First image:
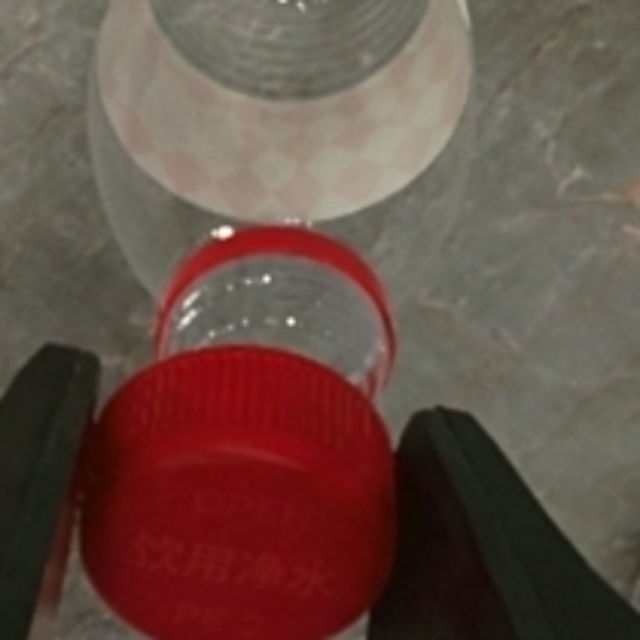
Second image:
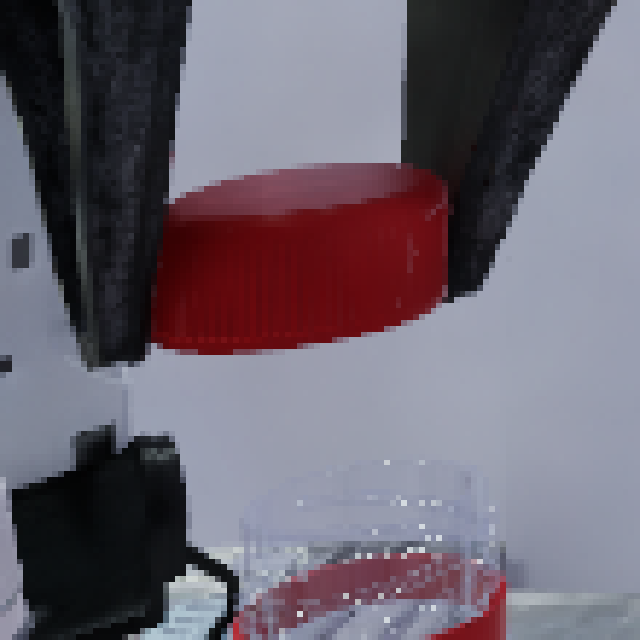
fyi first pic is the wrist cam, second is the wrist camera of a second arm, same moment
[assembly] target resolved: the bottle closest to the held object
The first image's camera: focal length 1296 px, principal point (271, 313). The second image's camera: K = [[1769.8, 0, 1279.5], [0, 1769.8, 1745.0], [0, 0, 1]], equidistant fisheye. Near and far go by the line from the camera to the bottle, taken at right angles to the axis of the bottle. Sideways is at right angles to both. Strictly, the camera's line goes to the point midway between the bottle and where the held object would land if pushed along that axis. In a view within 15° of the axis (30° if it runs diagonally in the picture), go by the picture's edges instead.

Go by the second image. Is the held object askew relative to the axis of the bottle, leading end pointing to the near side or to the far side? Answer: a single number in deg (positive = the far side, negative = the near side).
3

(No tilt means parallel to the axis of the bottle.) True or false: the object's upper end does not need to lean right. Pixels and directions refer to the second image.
true

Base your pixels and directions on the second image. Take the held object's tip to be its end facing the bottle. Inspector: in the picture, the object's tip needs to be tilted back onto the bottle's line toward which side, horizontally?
Right

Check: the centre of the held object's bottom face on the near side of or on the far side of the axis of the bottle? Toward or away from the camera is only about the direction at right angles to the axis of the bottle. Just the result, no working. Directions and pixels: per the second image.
far side

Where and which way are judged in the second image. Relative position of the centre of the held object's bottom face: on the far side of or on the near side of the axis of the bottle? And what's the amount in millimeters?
5.6 mm to the far side

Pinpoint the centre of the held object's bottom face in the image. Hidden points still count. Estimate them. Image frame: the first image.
(241, 465)

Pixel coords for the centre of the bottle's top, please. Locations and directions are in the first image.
(272, 411)

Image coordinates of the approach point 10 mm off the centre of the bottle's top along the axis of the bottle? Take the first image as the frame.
(270, 469)

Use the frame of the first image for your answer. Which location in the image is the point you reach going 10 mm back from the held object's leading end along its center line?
(236, 543)

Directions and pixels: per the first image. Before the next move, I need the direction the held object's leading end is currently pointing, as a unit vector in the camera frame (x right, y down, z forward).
[0.02, -0.58, 0.82]

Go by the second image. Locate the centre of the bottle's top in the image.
(363, 494)

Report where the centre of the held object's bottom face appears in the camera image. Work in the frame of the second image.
(295, 310)

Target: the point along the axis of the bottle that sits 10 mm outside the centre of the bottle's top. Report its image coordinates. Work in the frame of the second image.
(360, 400)

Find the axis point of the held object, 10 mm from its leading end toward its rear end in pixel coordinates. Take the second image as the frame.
(297, 214)

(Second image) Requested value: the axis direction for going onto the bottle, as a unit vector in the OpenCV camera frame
[-0.22, 0.52, 0.83]

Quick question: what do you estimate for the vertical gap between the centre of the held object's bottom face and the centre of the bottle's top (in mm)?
19.2

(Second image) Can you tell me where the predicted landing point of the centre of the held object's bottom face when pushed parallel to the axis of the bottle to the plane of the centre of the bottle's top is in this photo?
(303, 488)

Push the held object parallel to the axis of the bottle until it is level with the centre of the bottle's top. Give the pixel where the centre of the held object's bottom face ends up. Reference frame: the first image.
(248, 352)
